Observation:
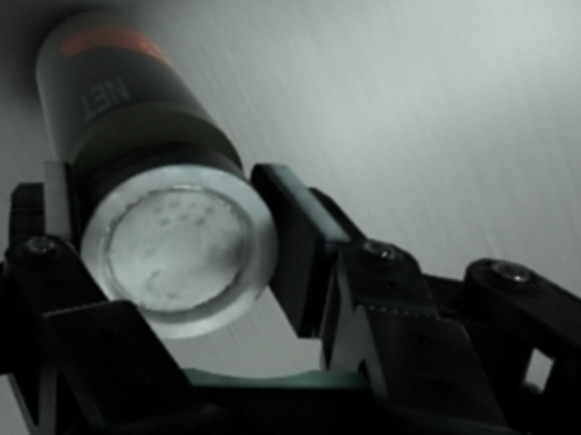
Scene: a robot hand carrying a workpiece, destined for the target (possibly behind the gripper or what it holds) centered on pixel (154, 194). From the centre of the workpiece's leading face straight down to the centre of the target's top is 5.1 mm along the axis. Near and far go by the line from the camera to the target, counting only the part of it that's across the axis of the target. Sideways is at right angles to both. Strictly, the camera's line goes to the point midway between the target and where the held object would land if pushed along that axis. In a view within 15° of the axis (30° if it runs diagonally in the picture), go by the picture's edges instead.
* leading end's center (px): [165, 225]
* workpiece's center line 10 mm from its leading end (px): [175, 250]
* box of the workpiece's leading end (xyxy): [73, 141, 257, 303]
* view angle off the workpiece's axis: 32°
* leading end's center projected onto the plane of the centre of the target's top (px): [160, 214]
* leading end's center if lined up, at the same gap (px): [159, 205]
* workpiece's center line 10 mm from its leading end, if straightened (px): [176, 251]
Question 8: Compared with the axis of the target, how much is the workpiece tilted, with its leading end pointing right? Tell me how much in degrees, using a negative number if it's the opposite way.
1
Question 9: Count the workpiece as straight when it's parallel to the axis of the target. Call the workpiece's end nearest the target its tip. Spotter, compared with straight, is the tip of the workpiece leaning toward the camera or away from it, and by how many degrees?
Away from the camera, 2°
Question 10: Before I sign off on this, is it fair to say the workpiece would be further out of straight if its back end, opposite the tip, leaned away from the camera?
No
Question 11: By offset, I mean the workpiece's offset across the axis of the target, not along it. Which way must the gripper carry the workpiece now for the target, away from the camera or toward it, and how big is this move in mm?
Toward the camera, 5.3 mm.
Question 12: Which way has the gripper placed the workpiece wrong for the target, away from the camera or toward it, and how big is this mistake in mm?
Away from the camera, 5.3 mm.
